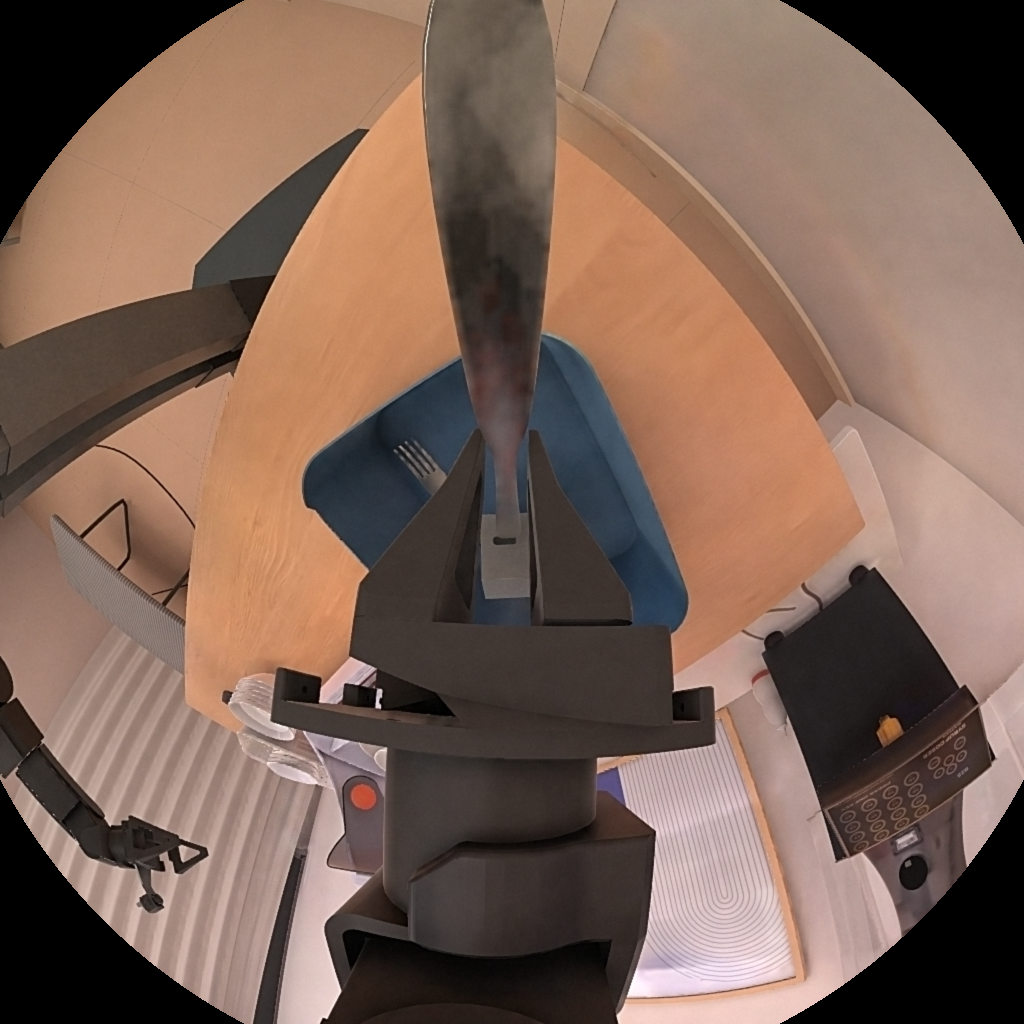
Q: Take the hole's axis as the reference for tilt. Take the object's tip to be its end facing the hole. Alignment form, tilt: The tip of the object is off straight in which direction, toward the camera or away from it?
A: The tip is off straight by 11.8° away from the camera.
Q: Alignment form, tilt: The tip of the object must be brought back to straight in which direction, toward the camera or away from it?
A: The tip must be brought back 11.8° toward the camera.
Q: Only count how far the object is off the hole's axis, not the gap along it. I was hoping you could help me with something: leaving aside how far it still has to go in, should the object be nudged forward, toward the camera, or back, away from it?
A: back
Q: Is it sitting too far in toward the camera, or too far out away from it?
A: Too far in toward the camera
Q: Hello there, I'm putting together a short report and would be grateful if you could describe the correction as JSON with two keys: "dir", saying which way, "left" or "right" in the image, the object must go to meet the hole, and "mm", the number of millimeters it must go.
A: {"dir": "left", "mm": 2.5}
